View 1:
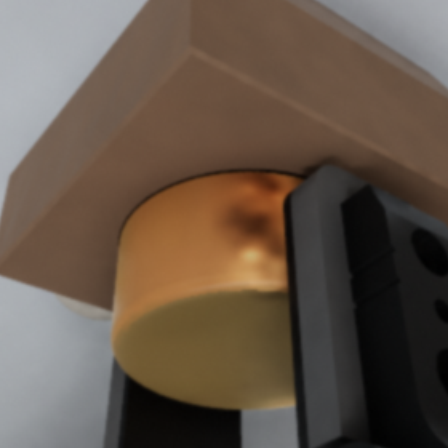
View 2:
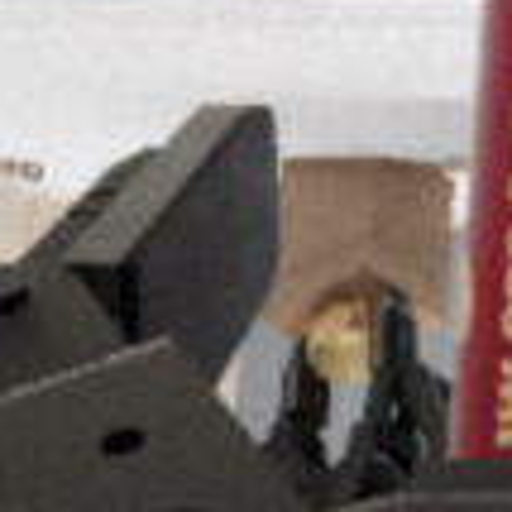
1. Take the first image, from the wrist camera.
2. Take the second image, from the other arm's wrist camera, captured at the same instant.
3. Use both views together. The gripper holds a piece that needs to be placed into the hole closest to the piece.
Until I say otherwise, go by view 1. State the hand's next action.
It's lined up and straight, so guide it straight in.
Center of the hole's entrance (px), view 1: (246, 250)
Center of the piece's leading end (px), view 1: (246, 251)
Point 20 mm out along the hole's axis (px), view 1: (250, 366)
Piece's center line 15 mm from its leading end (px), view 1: (247, 335)
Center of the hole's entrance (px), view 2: (354, 322)
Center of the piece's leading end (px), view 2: (354, 323)
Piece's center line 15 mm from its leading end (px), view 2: (353, 352)
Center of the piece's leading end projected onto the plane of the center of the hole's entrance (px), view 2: (354, 322)
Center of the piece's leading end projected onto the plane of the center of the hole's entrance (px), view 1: (246, 249)
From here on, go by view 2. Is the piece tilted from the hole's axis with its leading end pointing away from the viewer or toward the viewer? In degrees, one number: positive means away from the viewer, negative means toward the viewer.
-1
